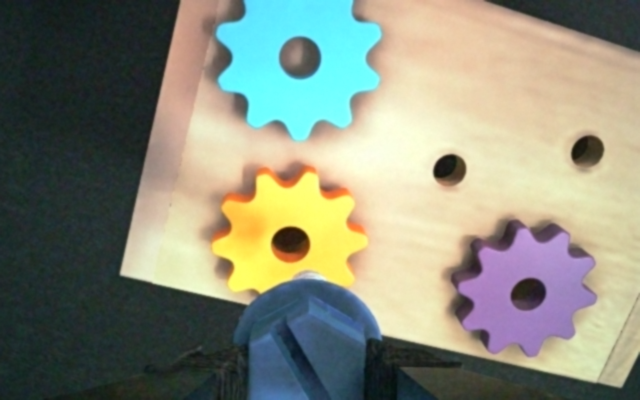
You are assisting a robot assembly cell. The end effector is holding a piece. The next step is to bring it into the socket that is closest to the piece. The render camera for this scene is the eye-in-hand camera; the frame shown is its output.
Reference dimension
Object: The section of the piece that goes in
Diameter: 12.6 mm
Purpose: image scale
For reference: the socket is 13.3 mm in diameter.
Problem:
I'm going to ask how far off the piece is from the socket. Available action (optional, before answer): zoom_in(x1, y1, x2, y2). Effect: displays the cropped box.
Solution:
zoom_in(180, 170, 410, 400)
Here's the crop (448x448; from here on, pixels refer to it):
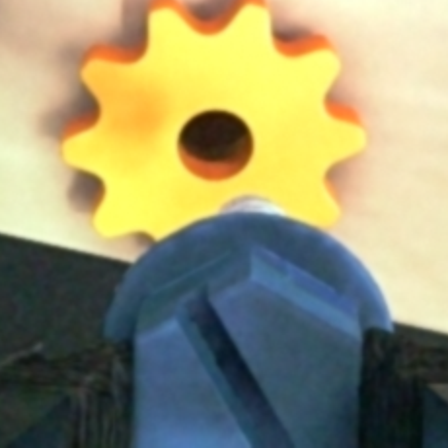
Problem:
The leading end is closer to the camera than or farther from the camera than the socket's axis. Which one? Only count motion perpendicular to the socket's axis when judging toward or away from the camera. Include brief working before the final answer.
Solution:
Leading end at (246, 228), socket at (215, 146)
Gap along the axis ≈ 28.9 mm
Pushed straight in, it lands at (236, 156)
Its miss has a component of 13.1 px farther from the camera
Scale that way ≈ 5.24 px/mm
Offset = 13.1 / 5.24 = 2.5 mm
Answer: Farther
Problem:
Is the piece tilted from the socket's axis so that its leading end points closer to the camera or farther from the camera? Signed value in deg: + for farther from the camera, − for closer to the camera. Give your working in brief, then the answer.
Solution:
Leading end at (246, 228)
50 mm back along its center line: (242, 365)
If it were straight, that would be at (274, 419)
The difference has a component of 54.5 px closer to the camera
At about 7.58 px/mm, that's 54.5 / 7.58 = 7.2 mm
Its rear end leans asin(7.2 / 50) = 8° that way, so its leading end points farther from the camera
Answer: 8
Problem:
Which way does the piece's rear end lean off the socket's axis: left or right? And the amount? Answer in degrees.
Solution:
Left, 3°
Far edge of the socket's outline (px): (219, 180)
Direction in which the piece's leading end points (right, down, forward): [-0.01, -0.17, 0.99]
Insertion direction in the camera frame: [-0.08, -0.30, 0.95]
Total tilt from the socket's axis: 9°
